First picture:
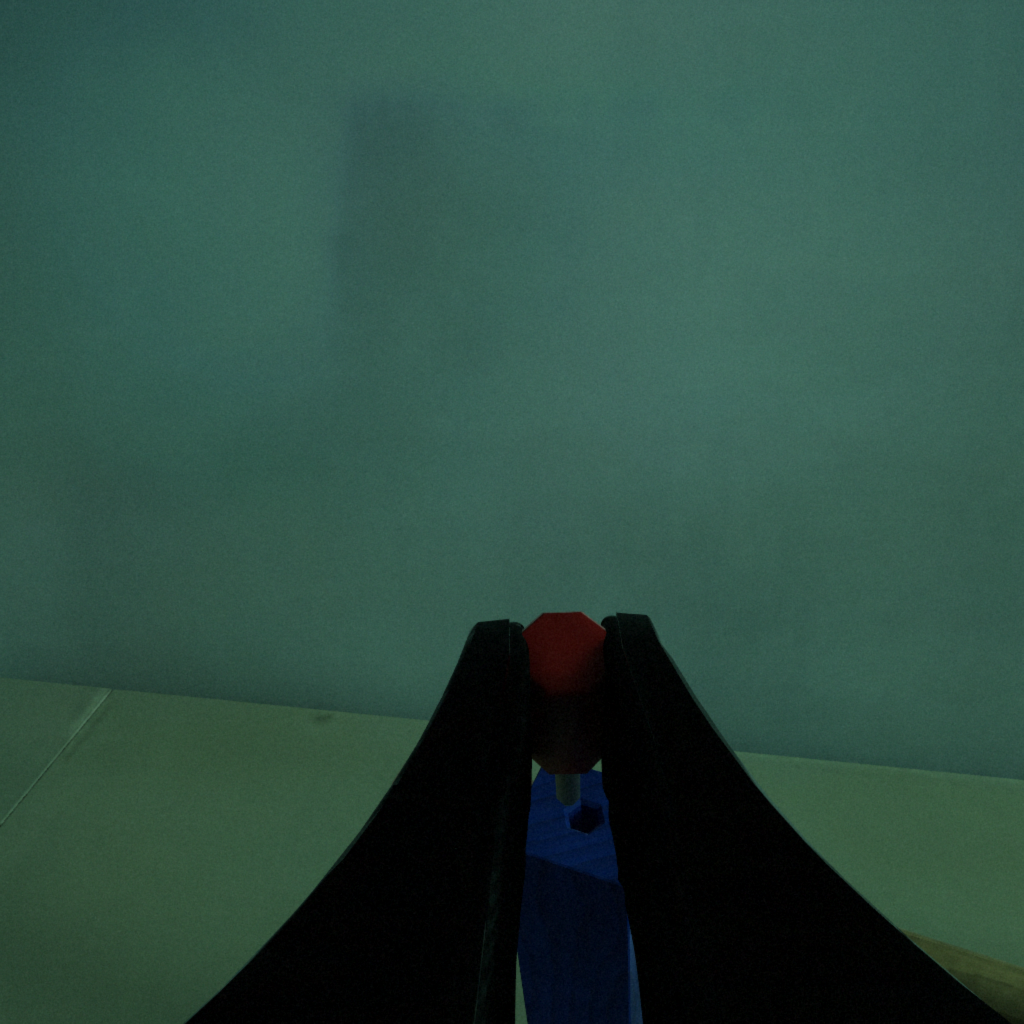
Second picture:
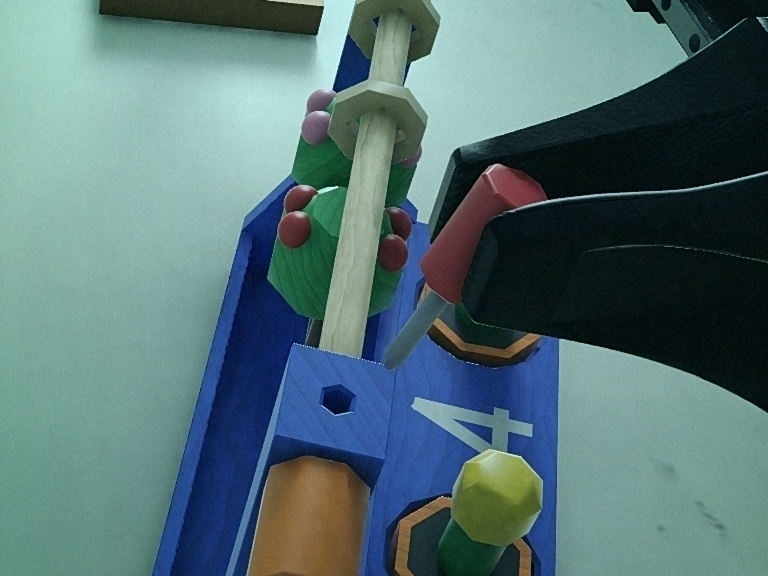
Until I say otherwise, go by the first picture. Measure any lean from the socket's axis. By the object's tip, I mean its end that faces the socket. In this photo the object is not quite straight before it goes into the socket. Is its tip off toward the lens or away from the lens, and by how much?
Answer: Away from the lens, 16°
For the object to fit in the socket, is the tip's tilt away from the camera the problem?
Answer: Yes
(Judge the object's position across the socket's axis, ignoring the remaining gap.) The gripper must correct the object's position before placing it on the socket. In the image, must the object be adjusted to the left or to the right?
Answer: To the right
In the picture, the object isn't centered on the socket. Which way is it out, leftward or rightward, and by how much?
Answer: Leftward, 2.7 mm
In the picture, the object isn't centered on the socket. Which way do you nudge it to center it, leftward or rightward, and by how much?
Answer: Rightward, 2.7 mm
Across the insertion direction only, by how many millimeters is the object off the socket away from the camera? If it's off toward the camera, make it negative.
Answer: -6.5 mm
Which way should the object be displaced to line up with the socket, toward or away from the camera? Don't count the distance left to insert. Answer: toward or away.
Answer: away
